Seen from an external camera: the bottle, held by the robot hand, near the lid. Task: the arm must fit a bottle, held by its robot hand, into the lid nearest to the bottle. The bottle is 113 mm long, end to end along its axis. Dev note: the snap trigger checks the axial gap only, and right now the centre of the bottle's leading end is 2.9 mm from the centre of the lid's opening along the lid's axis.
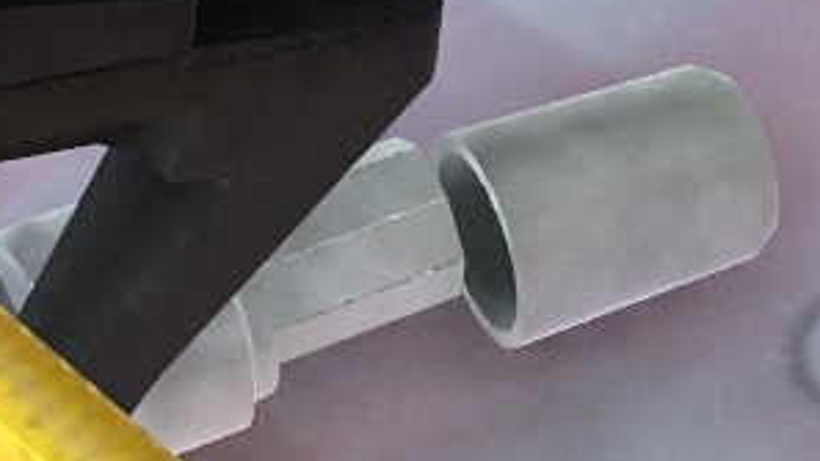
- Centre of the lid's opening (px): [477, 241]
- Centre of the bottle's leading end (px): [428, 215]
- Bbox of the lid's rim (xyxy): [438, 151, 517, 331]
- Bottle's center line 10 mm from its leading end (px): [317, 256]
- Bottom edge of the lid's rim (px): [507, 332]
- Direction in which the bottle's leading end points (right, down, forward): [0.91, -0.33, 0.26]
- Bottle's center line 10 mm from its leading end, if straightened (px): [316, 252]
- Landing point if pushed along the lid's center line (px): [460, 205]

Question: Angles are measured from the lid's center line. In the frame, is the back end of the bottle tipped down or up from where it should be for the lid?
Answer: down

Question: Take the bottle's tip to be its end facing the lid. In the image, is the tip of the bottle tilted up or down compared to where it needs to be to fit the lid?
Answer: up
